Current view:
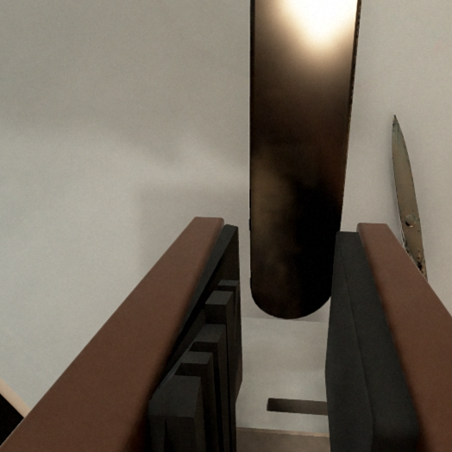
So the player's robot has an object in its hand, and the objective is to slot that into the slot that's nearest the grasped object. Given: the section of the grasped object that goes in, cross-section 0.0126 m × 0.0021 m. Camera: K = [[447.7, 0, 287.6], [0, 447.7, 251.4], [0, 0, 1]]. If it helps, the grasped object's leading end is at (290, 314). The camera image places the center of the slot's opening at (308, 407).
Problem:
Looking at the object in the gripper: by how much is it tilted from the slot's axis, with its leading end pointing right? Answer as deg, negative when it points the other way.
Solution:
-0.3
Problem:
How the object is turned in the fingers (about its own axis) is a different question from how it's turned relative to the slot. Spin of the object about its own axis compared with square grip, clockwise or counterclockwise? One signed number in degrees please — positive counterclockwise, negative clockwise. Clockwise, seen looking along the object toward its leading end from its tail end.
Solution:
+8.2
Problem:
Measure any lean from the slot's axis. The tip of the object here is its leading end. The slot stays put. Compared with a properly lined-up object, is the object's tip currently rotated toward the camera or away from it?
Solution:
The tip is rotated 14.1° away from the camera.
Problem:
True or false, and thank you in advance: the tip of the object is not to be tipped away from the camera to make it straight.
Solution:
True
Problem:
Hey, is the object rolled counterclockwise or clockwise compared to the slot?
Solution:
Counterclockwise
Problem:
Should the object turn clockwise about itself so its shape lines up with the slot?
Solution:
Yes
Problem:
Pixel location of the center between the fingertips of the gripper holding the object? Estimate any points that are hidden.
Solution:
(287, 304)
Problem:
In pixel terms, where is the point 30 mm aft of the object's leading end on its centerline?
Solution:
(299, 125)
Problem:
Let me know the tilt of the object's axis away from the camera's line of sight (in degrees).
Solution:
48.8 deg
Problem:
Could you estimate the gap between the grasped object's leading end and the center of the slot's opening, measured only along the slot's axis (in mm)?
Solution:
17.3 mm
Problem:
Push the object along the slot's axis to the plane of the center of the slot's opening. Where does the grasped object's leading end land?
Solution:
(286, 406)
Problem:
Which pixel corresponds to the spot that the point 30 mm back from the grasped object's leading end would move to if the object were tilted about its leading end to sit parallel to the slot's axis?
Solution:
(300, 114)
